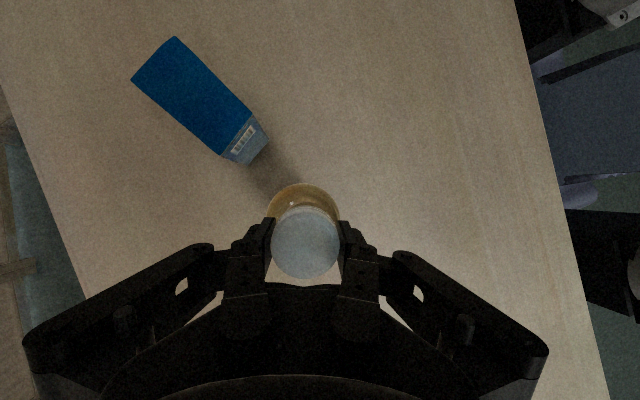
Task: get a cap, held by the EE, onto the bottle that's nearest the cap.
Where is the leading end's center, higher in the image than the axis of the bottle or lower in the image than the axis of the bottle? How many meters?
Lower, 0.0044 m

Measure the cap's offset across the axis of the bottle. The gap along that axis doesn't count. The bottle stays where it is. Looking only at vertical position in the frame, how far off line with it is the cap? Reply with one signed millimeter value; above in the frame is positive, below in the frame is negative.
-4.4 mm

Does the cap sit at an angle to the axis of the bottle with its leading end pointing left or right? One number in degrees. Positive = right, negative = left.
4

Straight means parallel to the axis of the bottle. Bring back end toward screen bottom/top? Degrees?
Toward screen top, 7°

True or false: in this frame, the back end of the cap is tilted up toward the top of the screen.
False
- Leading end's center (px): [305, 236]
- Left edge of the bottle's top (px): [280, 229]
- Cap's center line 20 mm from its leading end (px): [305, 247]
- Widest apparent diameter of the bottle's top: 54 px
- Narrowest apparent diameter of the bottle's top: 52 px
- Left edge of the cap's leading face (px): [273, 236]
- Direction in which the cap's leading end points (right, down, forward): [-0.05, -0.16, 0.99]
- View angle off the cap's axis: 18°
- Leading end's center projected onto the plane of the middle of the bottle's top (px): [305, 235]
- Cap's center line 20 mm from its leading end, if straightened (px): [307, 243]
